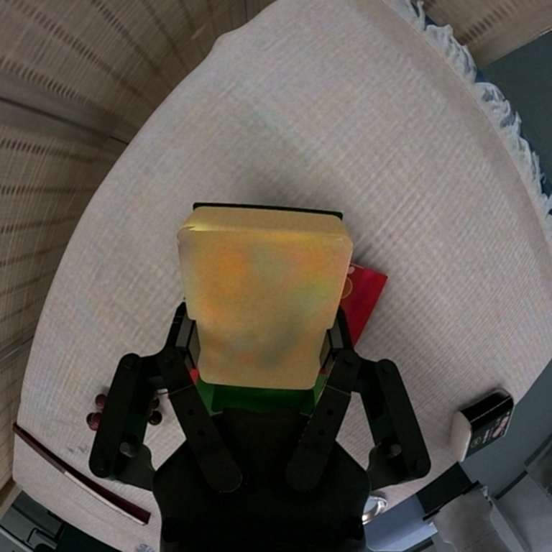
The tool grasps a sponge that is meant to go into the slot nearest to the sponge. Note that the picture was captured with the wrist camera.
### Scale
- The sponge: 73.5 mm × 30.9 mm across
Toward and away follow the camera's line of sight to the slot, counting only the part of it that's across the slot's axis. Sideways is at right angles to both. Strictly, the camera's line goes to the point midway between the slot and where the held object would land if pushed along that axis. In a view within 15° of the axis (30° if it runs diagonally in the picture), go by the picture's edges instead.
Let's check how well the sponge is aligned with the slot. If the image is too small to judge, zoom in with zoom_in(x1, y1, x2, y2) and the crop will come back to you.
zoom_in(100, 180, 420, 500)
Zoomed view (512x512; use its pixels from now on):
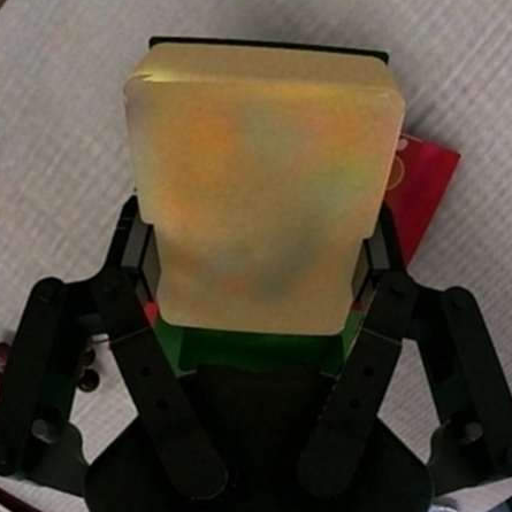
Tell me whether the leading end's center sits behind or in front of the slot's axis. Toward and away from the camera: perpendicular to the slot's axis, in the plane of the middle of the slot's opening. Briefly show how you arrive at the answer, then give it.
Leading end at (253, 304), slot at (267, 353)
Gap along the axis ≈ 19.6 mm
Pushed straight in, it lands at (242, 327)
Its miss has a component of 11.5 px away from the viewer
Scale that way ≈ 1.8 px/mm
Offset = 11.5 / 1.8 = 6.4 mm
Answer: Behind
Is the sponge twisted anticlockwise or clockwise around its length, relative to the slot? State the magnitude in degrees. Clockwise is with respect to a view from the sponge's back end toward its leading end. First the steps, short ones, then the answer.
Across its leading end, its midline runs from (168, 296) to (339, 307)
Matched to the slot, that would run from (168, 297) to (339, 307)
So it's rolled about 1° clockwise
Answer: Clockwise, 1 deg
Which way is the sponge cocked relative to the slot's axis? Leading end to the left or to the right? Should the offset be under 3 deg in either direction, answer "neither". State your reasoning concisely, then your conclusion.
Leading end at (253, 304)
50 mm back along its center line: (257, 218)
If it were straight, that would be at (292, 223)
The difference has a component of 32.6 px to the left
At about 2.89 px/mm, that's 32.6 / 2.89 = 11.3 mm
Its back end leans asin(11.3 / 50) = 13° that way, so its leading end points to the right
Answer: Right
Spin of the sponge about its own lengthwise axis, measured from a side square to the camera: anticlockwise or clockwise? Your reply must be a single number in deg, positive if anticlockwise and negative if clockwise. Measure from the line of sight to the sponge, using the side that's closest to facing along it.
-1
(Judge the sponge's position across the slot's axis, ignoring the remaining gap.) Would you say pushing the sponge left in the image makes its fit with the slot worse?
Yes
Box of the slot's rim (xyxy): [176, 306, 348, 395]
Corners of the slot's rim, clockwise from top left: (188, 306), (342, 335), (348, 395), (176, 370)
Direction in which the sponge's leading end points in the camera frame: [-0.07, 0.83, 0.56]
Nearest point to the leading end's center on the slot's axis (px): (280, 332)
